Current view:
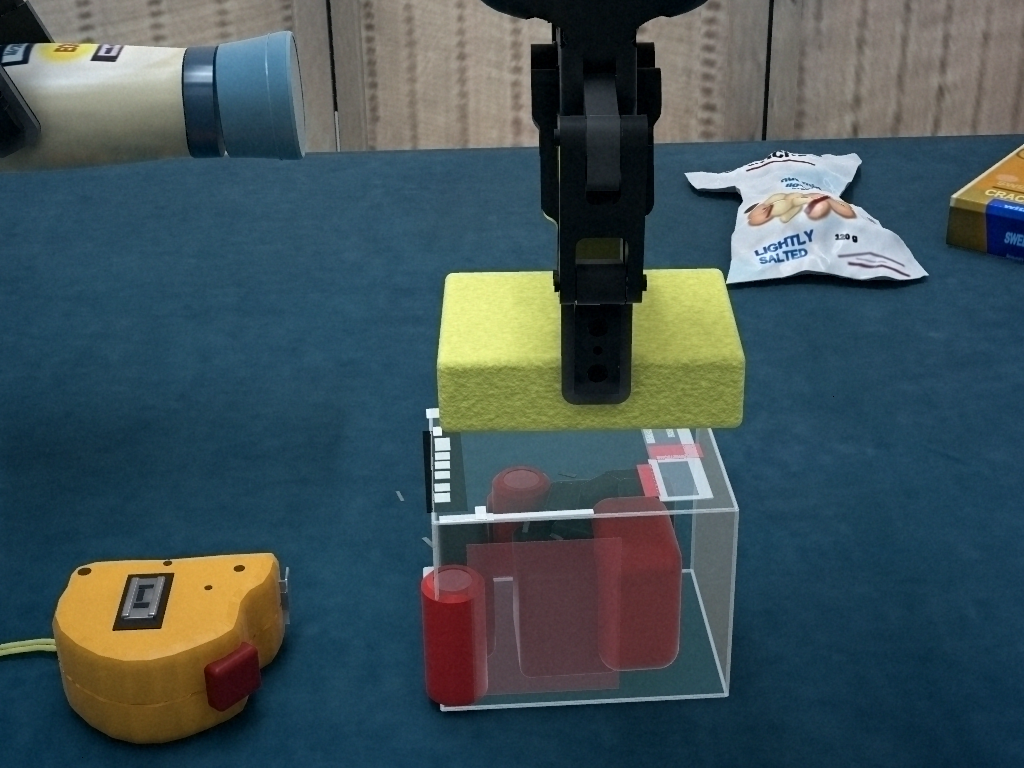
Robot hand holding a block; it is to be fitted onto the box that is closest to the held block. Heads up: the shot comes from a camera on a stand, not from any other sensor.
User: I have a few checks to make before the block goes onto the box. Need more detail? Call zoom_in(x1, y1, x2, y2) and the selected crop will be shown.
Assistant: zoom_in(340, 40, 930, 630)
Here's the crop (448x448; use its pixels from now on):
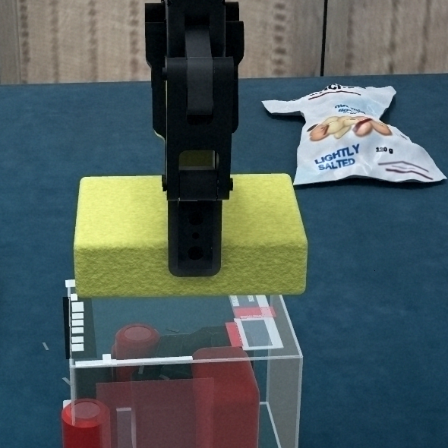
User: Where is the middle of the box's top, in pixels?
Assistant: [176, 315]
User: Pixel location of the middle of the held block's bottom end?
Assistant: [187, 259]
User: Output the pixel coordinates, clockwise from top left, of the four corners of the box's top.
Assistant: [62, 278], [274, 269], [304, 355], [63, 366]
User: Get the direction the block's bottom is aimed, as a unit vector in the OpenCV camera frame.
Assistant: [0.02, 0.88, 0.48]
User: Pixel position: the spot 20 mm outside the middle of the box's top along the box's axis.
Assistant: [176, 276]
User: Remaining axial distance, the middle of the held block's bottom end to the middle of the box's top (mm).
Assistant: 29.3 mm
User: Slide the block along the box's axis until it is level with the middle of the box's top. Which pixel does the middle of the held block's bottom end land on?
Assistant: [187, 316]
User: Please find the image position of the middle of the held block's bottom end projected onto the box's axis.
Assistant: [176, 258]
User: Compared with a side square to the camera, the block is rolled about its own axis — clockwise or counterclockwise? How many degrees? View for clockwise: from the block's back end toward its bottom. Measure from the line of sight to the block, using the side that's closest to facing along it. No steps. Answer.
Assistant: Counterclockwise, 2°
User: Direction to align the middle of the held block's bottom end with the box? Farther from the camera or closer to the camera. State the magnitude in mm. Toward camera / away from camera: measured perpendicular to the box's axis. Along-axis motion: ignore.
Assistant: Farther, 0.9 mm
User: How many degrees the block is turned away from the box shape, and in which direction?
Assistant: 4° clockwise
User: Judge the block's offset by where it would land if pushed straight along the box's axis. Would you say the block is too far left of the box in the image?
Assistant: No
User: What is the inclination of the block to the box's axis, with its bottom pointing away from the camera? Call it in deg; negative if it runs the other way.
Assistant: 1
